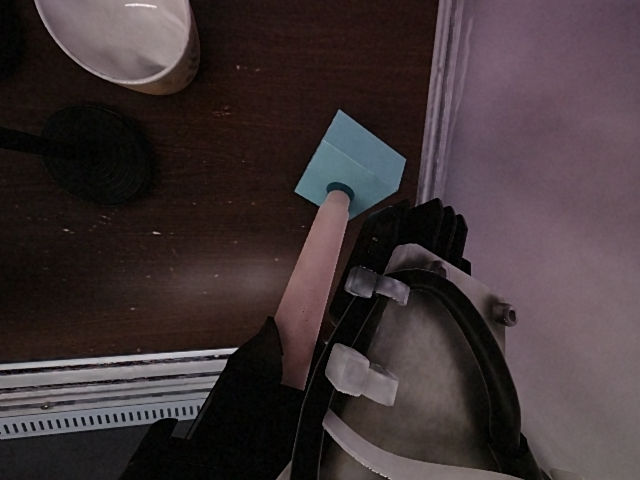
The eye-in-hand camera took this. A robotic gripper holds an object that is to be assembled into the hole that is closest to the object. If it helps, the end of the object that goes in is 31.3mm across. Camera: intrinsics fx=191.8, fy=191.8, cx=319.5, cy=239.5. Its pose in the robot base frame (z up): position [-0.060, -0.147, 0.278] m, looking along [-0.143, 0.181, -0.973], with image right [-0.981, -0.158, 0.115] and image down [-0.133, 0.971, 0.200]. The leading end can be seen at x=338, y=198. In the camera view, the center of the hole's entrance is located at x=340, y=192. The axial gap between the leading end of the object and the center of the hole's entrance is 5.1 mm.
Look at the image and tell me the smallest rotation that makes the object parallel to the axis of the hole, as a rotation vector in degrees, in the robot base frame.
[-9, 4, -1]
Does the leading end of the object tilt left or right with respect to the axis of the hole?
Left
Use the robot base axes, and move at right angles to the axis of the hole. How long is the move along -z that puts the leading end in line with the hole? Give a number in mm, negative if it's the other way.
-2.7
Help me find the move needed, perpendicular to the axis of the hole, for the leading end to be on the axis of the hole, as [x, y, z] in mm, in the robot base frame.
[0.8, -1.9, 2.7]
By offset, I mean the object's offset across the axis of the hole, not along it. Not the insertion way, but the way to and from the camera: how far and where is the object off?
3.4 mm too far from the camera
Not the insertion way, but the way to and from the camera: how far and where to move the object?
3.4 mm closer to the camera
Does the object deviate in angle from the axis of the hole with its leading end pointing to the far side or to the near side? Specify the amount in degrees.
Far side, 10 deg
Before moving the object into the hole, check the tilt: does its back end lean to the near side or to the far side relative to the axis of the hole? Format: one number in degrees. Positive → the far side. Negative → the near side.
-10
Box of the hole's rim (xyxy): [326, 182, 354, 202]
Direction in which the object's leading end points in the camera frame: [0.28, -0.81, 0.51]
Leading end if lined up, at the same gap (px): x=338, y=196
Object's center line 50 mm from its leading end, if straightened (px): x=322, y=238
